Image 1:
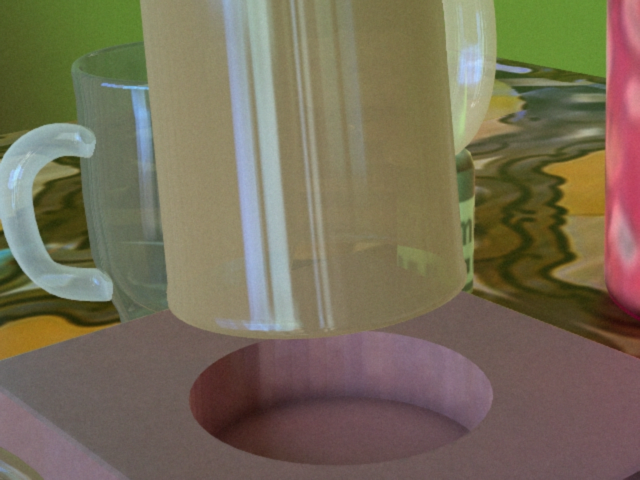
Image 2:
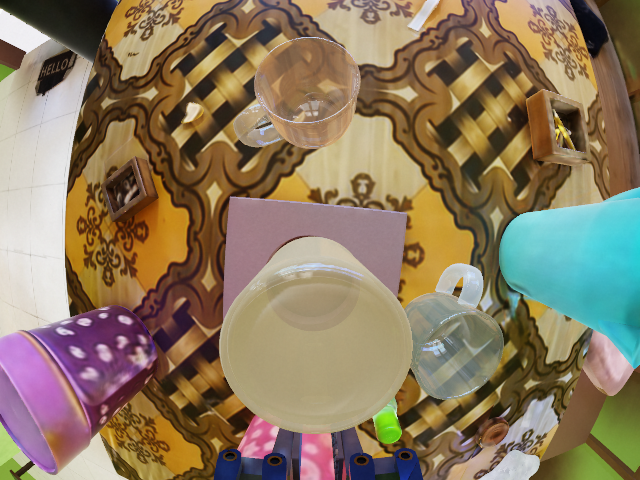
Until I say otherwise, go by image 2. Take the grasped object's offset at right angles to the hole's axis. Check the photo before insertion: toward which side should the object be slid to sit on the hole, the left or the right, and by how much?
The left, 6.5 mm

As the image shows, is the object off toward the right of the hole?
Yes

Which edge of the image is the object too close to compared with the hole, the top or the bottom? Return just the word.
top

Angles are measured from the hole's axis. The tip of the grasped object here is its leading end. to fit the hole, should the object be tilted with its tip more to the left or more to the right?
right

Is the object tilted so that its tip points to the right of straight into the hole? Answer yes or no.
no
